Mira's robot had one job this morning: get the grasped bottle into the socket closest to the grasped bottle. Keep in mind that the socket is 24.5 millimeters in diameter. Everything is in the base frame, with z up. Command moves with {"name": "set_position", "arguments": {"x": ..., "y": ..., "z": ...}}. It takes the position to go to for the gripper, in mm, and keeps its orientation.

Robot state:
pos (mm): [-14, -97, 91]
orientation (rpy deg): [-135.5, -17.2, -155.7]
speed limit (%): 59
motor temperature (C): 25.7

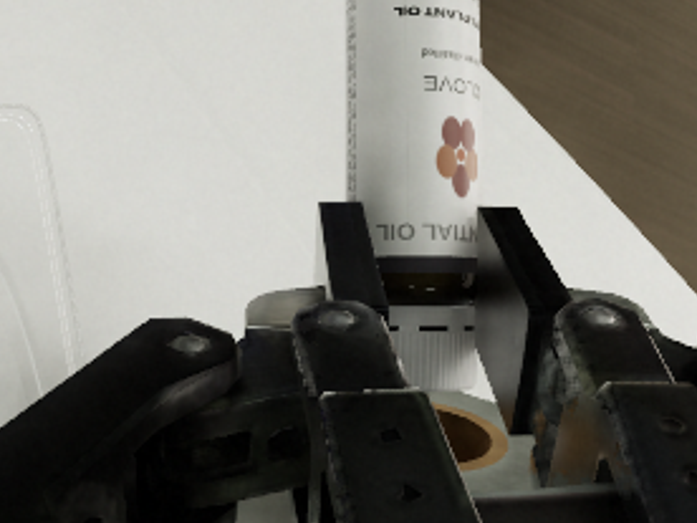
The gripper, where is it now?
[-14, -97, 91]
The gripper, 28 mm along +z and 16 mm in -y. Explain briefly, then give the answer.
Now at [-14, -97, 91]
Move by [0, -16, 28]
x: -14 + 0 = -14
y: -97 - 16 = -113
z: 91 + 28 = 119
Answer: {"name": "set_position", "arguments": {"x": -14, "y": -113, "z": 119}}
